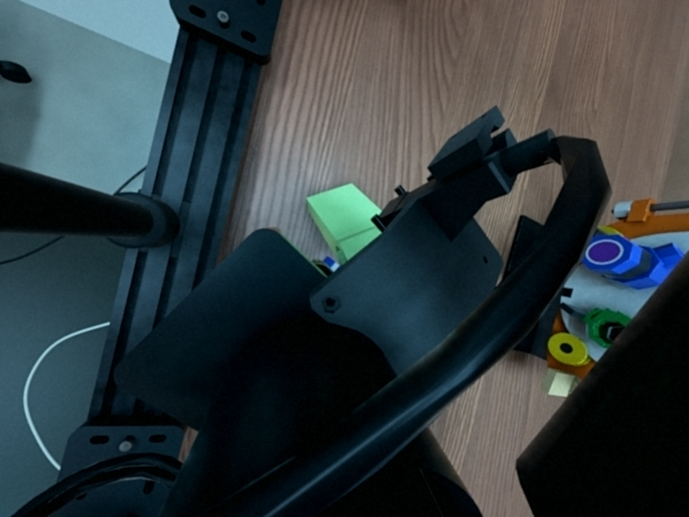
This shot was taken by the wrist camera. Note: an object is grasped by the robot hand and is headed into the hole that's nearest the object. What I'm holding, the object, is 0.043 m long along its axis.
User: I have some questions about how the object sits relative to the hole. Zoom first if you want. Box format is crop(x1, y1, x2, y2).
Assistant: crop(280, 200, 380, 300)
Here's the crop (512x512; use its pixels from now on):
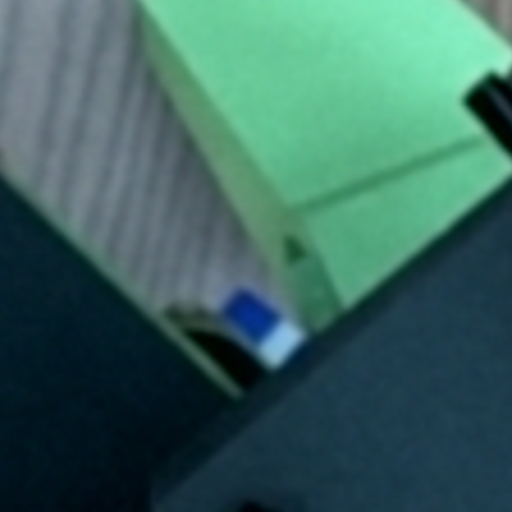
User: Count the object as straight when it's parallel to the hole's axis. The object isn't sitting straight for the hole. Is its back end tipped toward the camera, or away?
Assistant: Away
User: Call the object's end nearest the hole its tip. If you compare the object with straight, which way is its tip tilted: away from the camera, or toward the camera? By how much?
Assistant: Toward the camera, 4 degrees
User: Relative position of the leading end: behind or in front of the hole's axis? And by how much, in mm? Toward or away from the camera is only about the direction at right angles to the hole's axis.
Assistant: Hard to tell from this view: somewhere between 4 mm in front and 8 mm behind. I'd look again from closer, or from another side.
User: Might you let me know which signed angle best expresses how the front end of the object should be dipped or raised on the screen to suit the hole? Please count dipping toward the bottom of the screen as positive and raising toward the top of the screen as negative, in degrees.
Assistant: +25°
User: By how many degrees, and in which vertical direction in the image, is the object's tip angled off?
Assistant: 25° up
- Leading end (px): (279,323)
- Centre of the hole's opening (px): (309,289)
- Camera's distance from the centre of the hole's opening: 17.2 cm
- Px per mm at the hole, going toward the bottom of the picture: 6.4
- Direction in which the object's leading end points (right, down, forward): [0.65, -0.74, 0.17]
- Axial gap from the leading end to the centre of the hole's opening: 5 mm
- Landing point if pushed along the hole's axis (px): (309,310)
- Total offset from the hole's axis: 6 mm
